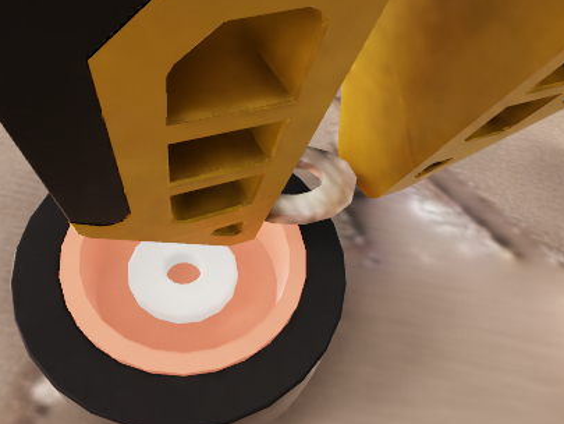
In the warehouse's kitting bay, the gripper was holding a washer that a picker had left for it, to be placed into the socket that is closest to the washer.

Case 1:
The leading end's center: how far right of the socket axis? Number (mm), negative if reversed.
20

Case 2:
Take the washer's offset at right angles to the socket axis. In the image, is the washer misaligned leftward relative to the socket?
No

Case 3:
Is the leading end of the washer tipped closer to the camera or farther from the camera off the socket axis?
Closer

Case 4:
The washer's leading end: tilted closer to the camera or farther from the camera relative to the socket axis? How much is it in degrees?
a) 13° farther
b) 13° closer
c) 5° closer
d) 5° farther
b

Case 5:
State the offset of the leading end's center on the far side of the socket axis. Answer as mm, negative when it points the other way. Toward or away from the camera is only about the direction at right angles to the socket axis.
10

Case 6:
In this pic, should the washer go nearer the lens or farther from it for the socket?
Nearer

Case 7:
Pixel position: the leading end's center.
(290, 184)

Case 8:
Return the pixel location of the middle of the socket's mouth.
(187, 248)

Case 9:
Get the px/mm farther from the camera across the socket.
3.9

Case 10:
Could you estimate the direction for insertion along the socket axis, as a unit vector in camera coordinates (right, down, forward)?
[-0.12, 0.56, 0.82]

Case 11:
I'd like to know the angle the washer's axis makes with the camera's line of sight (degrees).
57°

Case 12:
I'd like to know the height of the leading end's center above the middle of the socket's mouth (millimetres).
12 mm

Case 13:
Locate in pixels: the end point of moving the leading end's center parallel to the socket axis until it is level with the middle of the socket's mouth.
(281, 221)

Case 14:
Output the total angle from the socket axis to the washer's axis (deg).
15°
